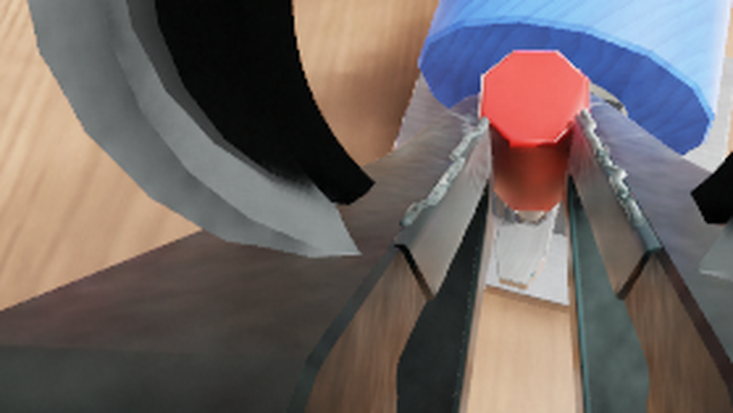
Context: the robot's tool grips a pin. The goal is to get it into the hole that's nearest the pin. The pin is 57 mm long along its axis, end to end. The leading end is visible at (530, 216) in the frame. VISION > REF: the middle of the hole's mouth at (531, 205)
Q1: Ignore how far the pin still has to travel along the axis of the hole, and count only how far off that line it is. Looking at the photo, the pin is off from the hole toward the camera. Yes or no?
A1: Yes
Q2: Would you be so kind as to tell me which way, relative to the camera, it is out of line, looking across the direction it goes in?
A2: Toward the camera
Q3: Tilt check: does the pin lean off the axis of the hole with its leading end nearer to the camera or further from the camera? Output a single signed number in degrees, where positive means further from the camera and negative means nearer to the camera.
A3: 0
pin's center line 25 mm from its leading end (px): (532, 175)
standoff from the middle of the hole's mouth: 1 mm
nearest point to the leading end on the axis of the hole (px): (531, 204)
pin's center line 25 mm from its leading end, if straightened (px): (532, 176)
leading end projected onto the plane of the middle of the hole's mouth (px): (530, 217)
